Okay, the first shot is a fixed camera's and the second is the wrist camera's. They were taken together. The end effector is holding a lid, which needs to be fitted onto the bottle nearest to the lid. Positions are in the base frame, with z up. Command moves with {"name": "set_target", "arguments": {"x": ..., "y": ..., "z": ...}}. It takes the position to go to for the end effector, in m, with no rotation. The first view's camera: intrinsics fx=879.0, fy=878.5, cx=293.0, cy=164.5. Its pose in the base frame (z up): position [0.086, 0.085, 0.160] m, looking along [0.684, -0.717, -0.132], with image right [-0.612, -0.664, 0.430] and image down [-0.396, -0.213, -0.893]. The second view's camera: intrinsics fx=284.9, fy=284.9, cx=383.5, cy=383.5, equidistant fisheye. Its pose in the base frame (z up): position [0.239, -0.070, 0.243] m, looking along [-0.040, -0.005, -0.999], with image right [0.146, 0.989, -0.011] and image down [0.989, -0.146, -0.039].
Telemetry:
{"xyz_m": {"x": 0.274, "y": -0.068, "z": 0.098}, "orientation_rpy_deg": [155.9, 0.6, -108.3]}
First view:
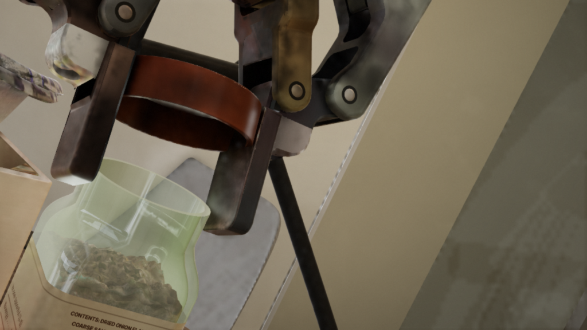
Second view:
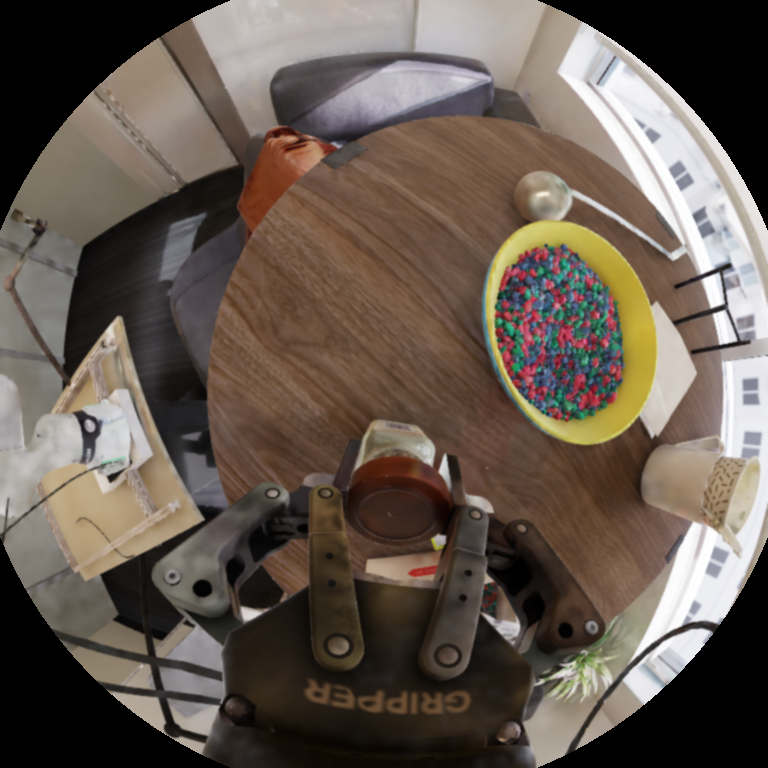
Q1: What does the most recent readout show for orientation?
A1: [155.9, 0.6, -108.3]
